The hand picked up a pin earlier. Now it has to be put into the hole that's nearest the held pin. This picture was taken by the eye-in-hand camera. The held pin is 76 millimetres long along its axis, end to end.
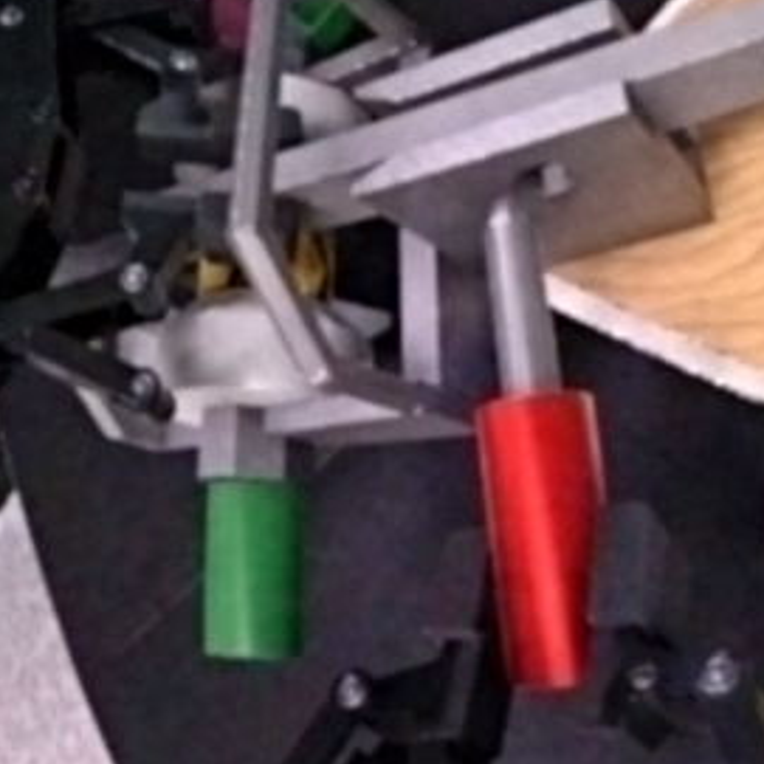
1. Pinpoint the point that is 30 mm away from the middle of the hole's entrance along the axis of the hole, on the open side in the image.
[561, 352]

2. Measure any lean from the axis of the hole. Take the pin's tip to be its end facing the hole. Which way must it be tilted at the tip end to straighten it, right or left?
right

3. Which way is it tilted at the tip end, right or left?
left

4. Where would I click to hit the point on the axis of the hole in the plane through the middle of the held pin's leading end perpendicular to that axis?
[547, 201]

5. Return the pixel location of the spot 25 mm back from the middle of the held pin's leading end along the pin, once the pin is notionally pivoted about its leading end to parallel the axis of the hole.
[518, 347]

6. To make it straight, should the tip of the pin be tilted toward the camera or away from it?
The tip should be tilted 4° away from the camera.

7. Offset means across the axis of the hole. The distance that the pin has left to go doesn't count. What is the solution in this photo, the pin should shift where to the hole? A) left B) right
B

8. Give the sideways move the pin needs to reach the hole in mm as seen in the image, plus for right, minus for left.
+6.5 mm

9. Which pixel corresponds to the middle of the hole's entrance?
[544, 179]

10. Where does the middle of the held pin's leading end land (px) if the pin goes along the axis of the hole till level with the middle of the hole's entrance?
[505, 178]

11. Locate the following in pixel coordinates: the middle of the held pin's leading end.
[507, 200]

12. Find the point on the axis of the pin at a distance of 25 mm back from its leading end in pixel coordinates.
[526, 349]
